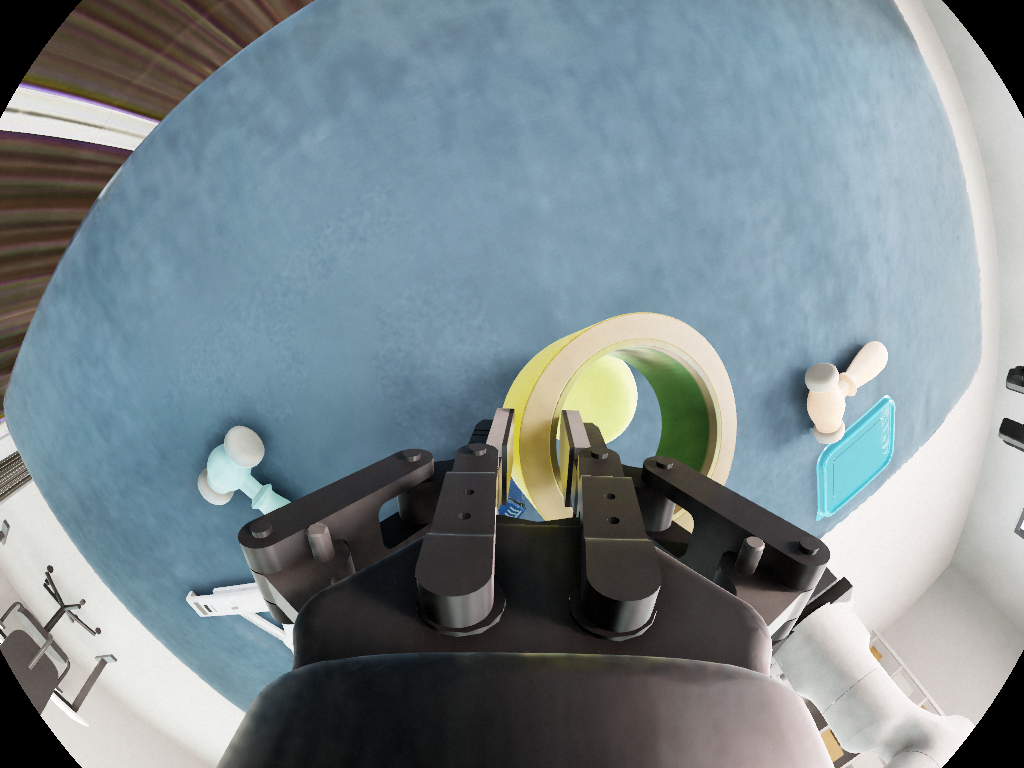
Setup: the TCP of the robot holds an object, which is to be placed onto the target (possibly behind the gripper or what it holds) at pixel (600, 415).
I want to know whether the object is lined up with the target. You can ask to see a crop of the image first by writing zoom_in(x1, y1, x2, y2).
zoom_in(480, 300, 780, 600)
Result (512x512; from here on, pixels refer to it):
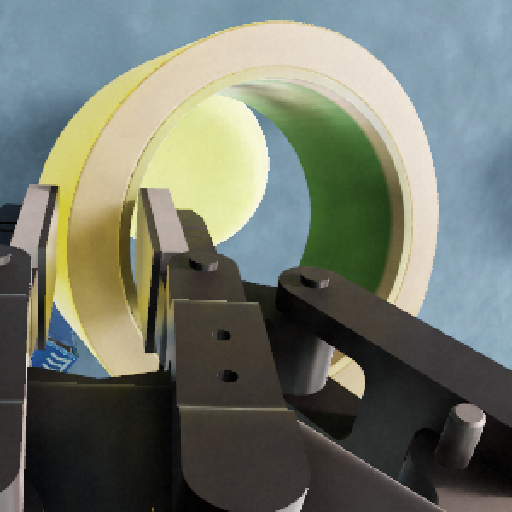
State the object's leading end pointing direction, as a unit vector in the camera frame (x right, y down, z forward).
[-0.17, 0.01, 0.98]
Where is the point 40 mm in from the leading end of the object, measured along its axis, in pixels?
[264, 231]
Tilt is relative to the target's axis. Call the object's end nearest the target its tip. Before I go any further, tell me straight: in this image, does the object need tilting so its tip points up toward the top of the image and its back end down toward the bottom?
Yes
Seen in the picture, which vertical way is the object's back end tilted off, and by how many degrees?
Up, 18°
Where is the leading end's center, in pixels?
[204, 217]
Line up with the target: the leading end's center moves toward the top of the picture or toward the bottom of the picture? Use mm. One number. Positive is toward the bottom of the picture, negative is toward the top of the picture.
0.3
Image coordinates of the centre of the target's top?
[205, 196]
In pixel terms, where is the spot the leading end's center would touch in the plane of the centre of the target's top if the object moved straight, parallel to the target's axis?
[189, 196]
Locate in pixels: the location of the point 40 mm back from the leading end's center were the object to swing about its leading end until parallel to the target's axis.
[247, 280]
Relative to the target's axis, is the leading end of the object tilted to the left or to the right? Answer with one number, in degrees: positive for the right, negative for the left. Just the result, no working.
-6
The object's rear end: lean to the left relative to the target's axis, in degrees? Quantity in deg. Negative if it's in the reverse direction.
-6
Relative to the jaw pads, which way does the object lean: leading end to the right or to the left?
left
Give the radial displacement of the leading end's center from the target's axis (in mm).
5.3 mm
